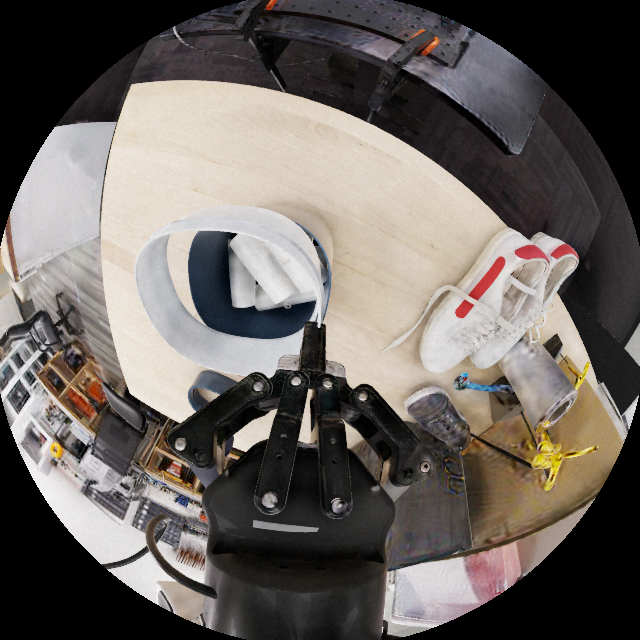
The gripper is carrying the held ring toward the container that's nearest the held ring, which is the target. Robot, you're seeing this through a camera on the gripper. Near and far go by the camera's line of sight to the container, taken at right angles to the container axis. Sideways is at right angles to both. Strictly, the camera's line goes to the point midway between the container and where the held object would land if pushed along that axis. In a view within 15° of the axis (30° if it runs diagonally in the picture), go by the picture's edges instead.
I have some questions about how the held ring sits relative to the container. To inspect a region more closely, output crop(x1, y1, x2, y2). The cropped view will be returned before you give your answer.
crop(150, 90, 430, 370)
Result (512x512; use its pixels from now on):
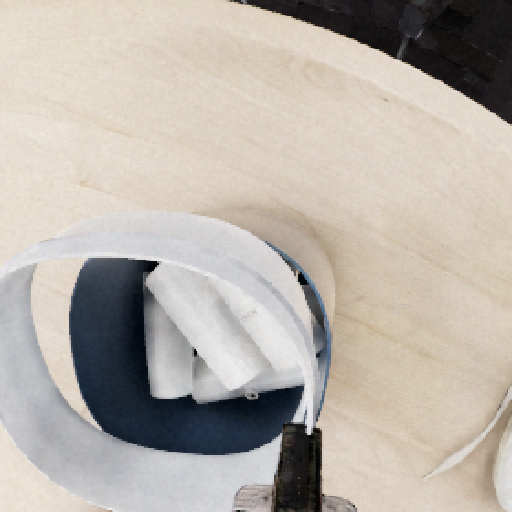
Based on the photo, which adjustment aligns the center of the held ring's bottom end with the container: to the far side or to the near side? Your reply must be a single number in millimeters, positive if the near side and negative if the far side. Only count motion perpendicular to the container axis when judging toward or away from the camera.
-7.3
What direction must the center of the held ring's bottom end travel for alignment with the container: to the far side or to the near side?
Far side
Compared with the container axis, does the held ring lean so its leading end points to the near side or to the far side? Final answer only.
Near side
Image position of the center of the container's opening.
(187, 366)
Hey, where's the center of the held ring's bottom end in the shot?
(161, 356)
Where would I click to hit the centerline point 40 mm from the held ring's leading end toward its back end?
(128, 423)
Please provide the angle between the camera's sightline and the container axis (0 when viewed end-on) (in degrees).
33°
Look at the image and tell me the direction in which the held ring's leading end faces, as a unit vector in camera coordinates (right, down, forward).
[0.04, -0.70, 0.71]
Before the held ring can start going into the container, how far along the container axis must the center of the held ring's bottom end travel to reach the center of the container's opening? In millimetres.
18.7 mm
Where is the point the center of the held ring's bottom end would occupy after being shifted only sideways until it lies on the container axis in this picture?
(173, 384)
